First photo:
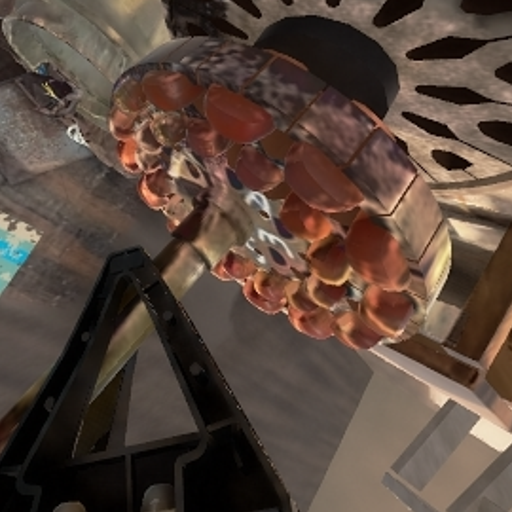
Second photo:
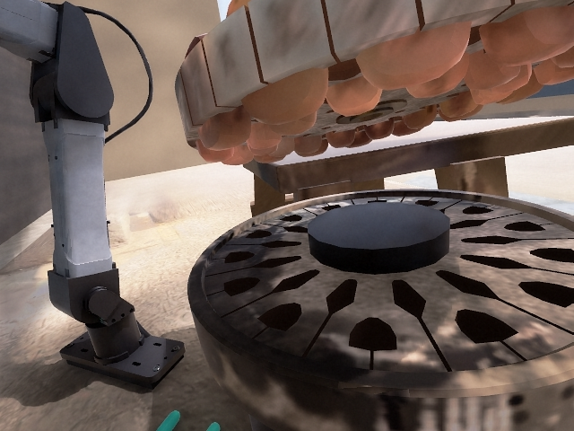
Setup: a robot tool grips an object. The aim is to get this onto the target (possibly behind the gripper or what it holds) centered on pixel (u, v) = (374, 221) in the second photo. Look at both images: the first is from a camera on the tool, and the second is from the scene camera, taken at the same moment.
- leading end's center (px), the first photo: (259, 175)
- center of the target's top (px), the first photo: (308, 89)
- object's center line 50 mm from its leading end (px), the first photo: (179, 263)
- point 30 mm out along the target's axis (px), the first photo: (271, 145)
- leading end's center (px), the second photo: (373, 130)
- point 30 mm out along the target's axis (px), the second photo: (370, 152)
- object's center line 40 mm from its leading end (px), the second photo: (353, 19)
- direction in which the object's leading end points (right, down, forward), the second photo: [0.21, 0.98, 0.08]
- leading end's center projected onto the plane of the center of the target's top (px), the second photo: (379, 229)
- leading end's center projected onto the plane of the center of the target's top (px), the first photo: (305, 104)
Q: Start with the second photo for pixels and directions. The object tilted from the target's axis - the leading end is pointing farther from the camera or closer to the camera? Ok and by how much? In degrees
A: closer, 11°
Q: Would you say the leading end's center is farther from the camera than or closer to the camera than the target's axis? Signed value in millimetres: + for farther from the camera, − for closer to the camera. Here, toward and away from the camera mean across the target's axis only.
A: -11
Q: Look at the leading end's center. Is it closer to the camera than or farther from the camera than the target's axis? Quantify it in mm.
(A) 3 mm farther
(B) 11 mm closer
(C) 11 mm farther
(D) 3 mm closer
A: B
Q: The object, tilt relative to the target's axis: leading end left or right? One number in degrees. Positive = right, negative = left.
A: 7
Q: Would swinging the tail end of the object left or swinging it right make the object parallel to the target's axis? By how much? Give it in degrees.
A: right, 7°
